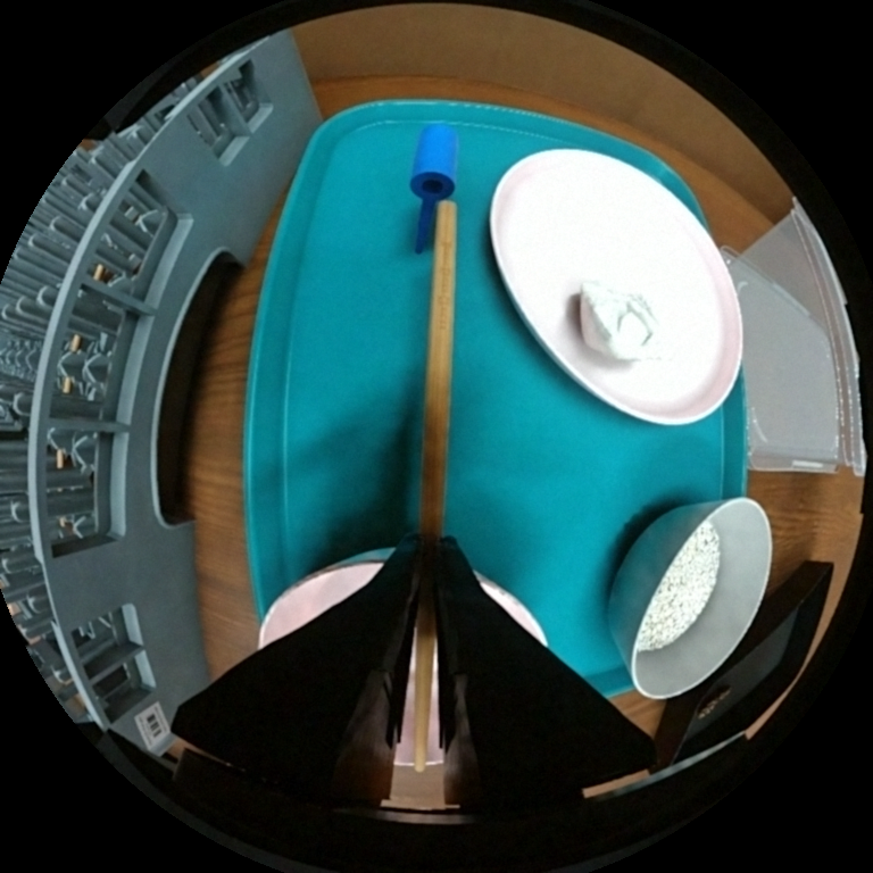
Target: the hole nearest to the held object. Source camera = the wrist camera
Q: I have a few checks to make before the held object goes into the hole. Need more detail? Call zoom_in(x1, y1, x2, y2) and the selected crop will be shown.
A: zoom_in(400, 140, 520, 260)
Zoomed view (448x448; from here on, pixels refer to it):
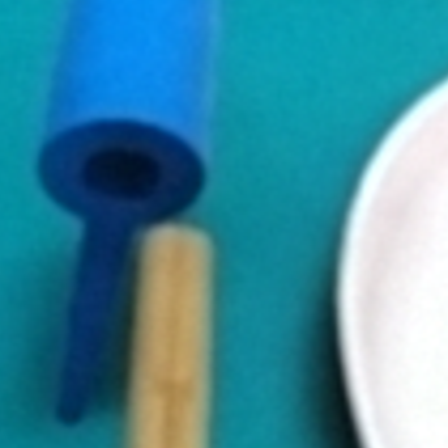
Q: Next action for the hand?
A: Shift the held object 6.4 mm to the left and 2.6 mm toward the viewer. Then slide it straight in.
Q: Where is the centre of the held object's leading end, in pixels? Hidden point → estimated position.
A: (176, 245)
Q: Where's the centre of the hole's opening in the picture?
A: (120, 175)
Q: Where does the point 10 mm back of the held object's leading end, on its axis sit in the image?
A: (172, 310)
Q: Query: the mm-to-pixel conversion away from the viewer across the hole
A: 6.2
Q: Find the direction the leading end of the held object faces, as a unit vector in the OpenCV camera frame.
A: [0.05, -1.00, 0.06]
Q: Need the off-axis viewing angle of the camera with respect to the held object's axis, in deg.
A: 45
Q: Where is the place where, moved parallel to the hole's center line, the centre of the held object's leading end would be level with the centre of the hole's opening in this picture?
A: (180, 195)
